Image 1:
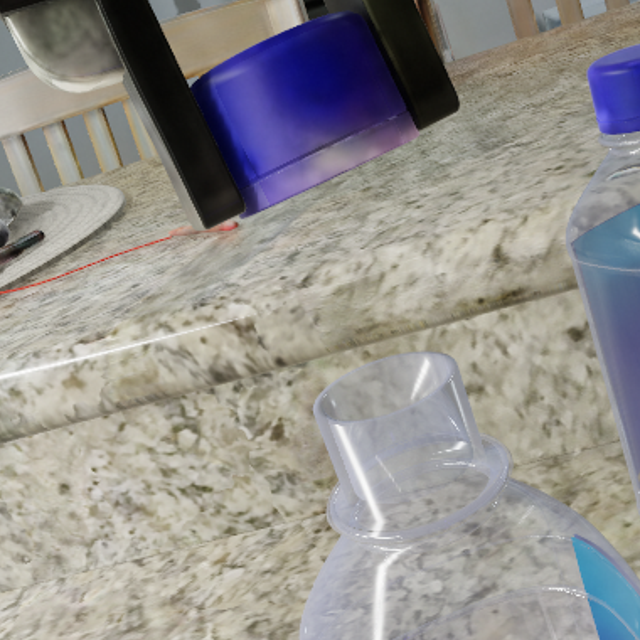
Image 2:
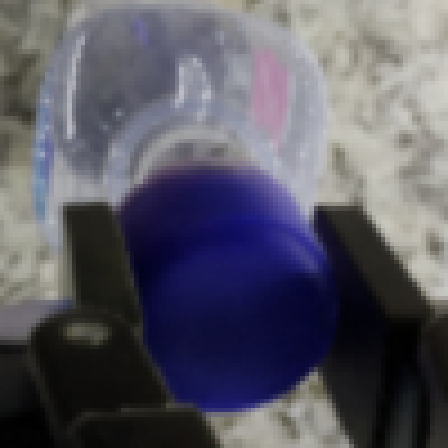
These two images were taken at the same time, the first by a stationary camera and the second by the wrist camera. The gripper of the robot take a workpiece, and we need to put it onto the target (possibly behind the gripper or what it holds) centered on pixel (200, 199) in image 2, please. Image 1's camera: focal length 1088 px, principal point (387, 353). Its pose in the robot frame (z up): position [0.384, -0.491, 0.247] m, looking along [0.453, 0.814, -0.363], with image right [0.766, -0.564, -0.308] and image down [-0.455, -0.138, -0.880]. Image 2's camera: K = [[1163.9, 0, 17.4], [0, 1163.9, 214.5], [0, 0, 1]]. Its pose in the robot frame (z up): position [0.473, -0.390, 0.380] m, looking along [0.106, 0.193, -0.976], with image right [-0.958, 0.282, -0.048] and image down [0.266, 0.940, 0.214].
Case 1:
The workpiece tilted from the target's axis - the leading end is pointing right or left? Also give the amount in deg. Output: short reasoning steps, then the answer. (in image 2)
Leading end at (203, 253)
20 mm back along its center line: (227, 320)
If it were straight, that would be at (220, 291)
The difference has a component of 9.0 px right
At about 7.67 px/mm, that's 9.0 / 7.67 = 1.2 mm
Its tail end leans asin(1.2 / 20) = 3° that way, so its leading end points left
=> Left, 3°
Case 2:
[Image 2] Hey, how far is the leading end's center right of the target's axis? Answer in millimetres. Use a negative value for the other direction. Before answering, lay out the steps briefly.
Leading end at (203, 253), target at (200, 199)
Gap along the axis ≈ 35.5 mm
Pushed straight on, it lands at (182, 204)
Its miss has a component of 18.3 px left
Scale that way ≈ 5.68 px/mm
Offset = 18.3 / 5.68 = 3.2 mm
=> -3.2
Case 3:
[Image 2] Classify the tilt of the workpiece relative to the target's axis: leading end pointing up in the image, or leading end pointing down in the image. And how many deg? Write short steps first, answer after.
Leading end at (203, 253)
20 mm back along its center line: (227, 320)
If it were straight, that would be at (220, 291)
The difference has a component of 29.8 px down in the image
At about 7.32 px/mm, that's 29.8 / 7.32 = 4.1 mm
Its tail end leans asin(4.1 / 20) = 12° that way, so its leading end points up in the image
=> Up, 12°
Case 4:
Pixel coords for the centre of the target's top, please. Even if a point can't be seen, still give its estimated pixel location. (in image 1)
(384, 386)
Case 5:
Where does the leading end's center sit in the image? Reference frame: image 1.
(330, 177)
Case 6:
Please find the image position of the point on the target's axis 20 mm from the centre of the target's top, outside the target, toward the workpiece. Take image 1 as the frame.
(345, 277)
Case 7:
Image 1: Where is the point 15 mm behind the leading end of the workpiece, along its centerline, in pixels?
(288, 87)
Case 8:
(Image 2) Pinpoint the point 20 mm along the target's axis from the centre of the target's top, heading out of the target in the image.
(213, 224)
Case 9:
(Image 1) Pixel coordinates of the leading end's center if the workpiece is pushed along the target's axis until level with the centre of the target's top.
(399, 376)
